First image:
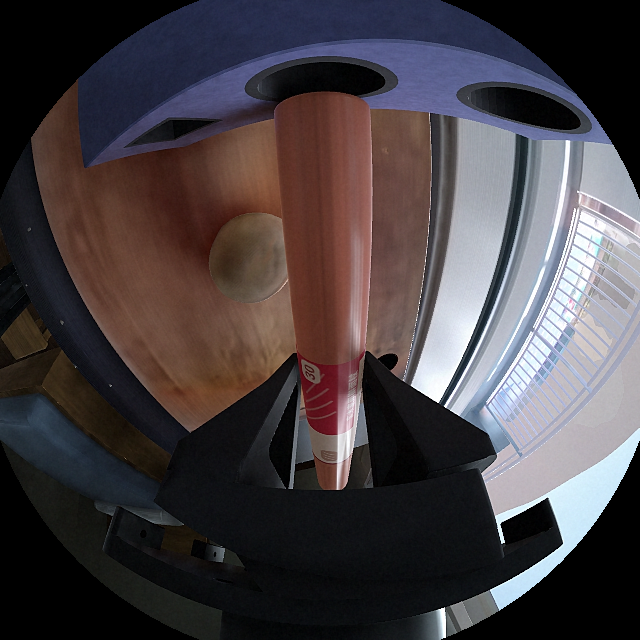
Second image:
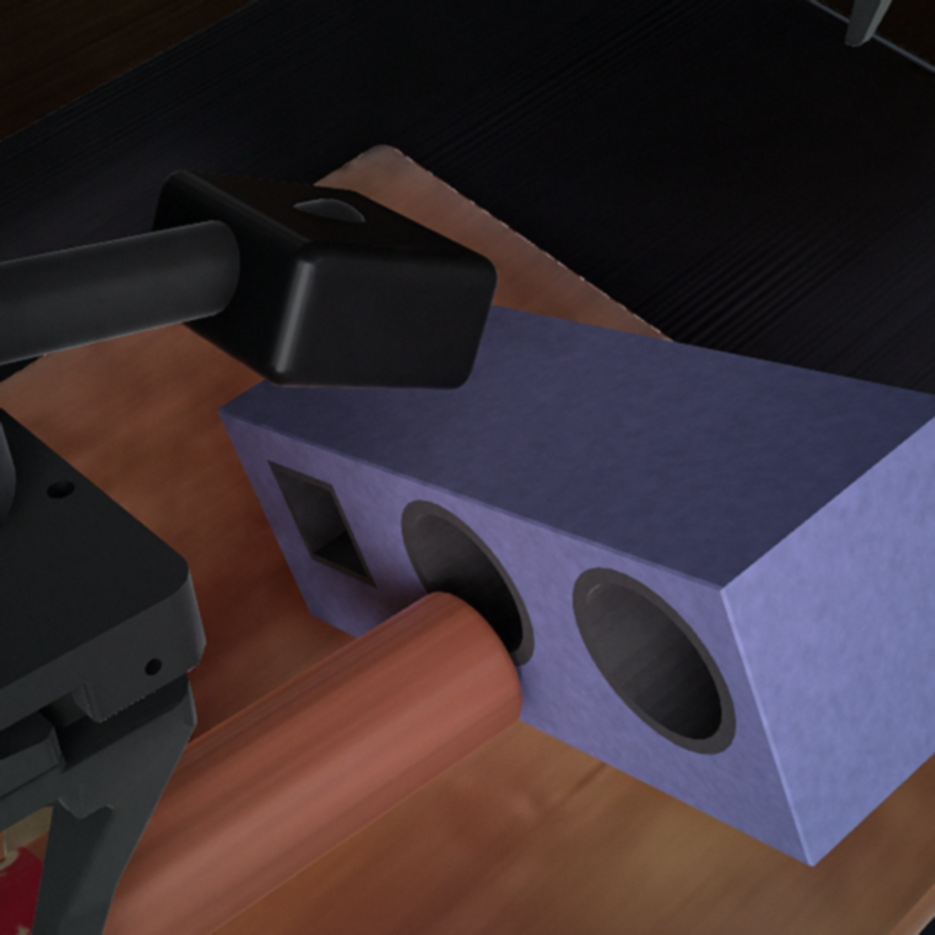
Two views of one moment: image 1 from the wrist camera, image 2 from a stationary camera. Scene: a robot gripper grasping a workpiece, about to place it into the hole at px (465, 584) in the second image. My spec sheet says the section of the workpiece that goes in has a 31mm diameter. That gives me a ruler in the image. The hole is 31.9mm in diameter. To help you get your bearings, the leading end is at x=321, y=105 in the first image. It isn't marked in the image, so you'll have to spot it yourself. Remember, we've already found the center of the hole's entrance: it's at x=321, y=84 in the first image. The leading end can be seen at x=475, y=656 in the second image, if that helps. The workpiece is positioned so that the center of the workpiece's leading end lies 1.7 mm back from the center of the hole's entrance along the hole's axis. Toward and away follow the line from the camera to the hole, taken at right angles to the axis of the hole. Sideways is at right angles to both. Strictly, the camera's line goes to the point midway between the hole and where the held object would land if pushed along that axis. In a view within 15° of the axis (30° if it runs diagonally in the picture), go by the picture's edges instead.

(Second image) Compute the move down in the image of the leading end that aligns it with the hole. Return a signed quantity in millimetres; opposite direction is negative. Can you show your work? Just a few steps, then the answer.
Leading end at x=475, y=656, hole at x=465, y=584
Gap along the axis ≈ 1.7 mm
Pushed straight in, it lands at x=481, y=652
Its miss has a component of 63.5 px down in the image
Scale that way ≈ 5.1 px/mm
Offset = 63.5 / 5.1 = 12.5 mm
Answer: -12.5
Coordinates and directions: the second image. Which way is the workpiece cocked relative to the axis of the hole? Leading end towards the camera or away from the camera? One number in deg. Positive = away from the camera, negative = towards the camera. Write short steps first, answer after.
Leading end at x=475, y=656
50 mm back along its center line: x=271, y=790
If it were straight, that would be at x=278, y=807
The difference has a component of 3.6 px towards the camera
At about 1.32 px/mm, that's 3.6 / 1.32 = 2.7 mm
Its tail end leans asin(2.7 / 50) = 3° that way, so its leading end points away from the camera
Answer: 3
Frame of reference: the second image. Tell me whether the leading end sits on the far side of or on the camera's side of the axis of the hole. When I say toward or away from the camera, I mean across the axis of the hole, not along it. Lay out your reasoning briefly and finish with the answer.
The second image: leading end at x=475, y=656, hole at x=465, y=584
The first image: leading end at x=321, y=105, hole at x=321, y=84
Let g be the gap along the axis, d the offset away from the second image's camera, and s the offset downward in the second image
s ≈ 12.5 mm
In the second image it looks 7.2 mm out along the axis: 0.92 g + 0.39 d - 0.01 s = 7.2
In the first image it looks -0.5 mm across the axis (right is positive): -0.67 d + 0.74 s = -0.5
Solving: g = 1.8 mm, d = 14.6 mm
Answer: Far side
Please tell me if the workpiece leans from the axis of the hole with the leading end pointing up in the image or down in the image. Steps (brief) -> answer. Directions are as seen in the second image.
Leading end at x=475, y=656
50 mm back along its center line: x=271, y=790
If it were straight, that would be at x=278, y=807
The difference has a component of 18.4 px up in the image
At about 5.37 px/mm, that's 18.4 / 5.37 = 3.4 mm
Its tail end leans asin(3.4 / 50) = 4° that way, so its leading end points down in the image
Answer: Down
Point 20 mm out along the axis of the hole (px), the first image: x=326, y=152
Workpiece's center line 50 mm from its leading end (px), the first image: x=327, y=242
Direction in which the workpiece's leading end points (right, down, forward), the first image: [-0.05, -0.84, -0.54]
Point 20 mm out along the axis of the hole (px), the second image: x=387, y=642
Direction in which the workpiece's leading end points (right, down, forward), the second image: [0.76, -0.45, 0.47]
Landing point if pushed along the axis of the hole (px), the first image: x=321, y=101
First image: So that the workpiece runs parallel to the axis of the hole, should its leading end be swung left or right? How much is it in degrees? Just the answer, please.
Left, 1°
